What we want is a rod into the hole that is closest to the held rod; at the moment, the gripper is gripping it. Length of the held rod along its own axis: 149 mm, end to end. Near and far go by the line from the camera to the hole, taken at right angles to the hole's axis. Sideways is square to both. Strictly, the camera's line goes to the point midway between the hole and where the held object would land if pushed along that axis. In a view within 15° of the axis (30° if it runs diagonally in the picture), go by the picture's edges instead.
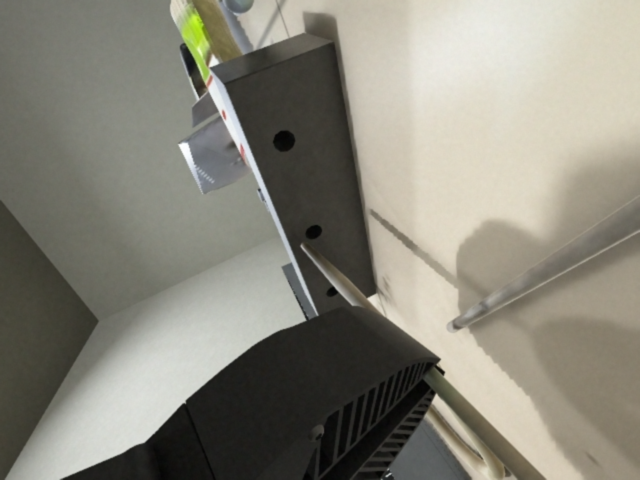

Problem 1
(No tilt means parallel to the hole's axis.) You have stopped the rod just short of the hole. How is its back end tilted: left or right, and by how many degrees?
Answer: Right, 7°
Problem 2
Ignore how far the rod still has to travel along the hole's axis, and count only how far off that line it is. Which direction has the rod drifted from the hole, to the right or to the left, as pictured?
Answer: It has drifted to the left.
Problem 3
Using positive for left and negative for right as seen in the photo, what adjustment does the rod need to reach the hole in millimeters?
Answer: -7.6 mm
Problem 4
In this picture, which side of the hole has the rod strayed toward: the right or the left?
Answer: It has strayed toward the left.
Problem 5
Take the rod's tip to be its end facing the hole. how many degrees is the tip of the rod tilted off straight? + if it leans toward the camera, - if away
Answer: -5°
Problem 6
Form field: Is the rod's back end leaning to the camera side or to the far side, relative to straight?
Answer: The back end leans 5° to the camera side.
